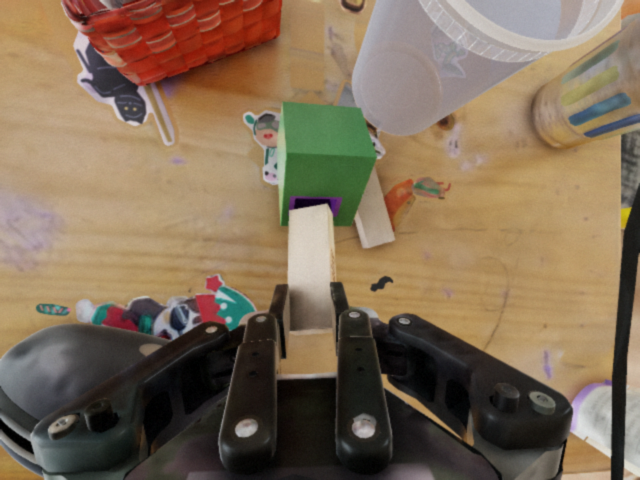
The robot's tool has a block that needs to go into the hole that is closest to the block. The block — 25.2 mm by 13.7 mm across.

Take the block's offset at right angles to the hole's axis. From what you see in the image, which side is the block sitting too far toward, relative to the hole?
The left
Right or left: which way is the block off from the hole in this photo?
It's off to the left.
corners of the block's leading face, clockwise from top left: (288, 209), (327, 203), (332, 214), (296, 220)
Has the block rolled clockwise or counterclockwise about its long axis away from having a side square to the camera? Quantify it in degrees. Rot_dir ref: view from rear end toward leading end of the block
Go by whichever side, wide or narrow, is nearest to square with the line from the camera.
17° counterclockwise
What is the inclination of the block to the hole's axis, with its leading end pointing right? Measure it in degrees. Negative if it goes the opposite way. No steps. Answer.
5
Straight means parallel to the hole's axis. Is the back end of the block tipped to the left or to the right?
left
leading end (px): (311, 212)
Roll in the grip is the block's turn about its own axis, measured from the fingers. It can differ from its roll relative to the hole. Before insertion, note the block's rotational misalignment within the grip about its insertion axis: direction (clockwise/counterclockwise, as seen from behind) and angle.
Counterclockwise, 17°
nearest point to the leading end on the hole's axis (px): (315, 211)
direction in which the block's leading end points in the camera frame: [-0.03, -0.90, 0.44]
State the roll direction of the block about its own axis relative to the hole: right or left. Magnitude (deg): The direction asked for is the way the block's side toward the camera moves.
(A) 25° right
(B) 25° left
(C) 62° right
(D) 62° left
B
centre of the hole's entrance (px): (314, 206)
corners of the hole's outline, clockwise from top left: (295, 198), (337, 199), (332, 214), (293, 214)
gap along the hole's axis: 0.4 cm
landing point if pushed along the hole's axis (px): (310, 207)
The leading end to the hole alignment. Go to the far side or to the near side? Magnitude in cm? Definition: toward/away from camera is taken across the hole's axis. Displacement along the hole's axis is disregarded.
0.0 cm
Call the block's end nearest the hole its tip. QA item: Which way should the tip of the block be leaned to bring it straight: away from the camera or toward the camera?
The tip should be leaned 9° away from the camera.
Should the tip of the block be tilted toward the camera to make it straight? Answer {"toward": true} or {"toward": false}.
{"toward": false}
